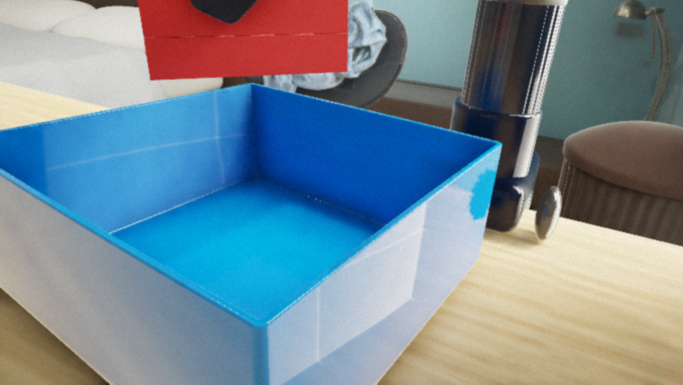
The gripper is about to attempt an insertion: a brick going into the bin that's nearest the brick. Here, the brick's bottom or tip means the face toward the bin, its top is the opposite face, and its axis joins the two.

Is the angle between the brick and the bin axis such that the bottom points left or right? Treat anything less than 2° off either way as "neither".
Right
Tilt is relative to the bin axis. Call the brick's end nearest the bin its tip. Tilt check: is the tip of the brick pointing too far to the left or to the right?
right
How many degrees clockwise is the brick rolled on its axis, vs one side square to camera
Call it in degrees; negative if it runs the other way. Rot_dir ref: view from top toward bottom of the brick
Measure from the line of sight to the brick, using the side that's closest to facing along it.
-4
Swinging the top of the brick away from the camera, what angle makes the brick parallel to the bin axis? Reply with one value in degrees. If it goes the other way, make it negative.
0
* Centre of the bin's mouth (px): (252, 141)
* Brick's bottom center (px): (250, 70)
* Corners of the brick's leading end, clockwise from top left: (155, 67), (333, 61), (347, 72), (150, 80)
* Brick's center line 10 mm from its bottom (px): (248, 29)
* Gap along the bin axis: 19.7 mm
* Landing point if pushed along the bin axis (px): (251, 142)
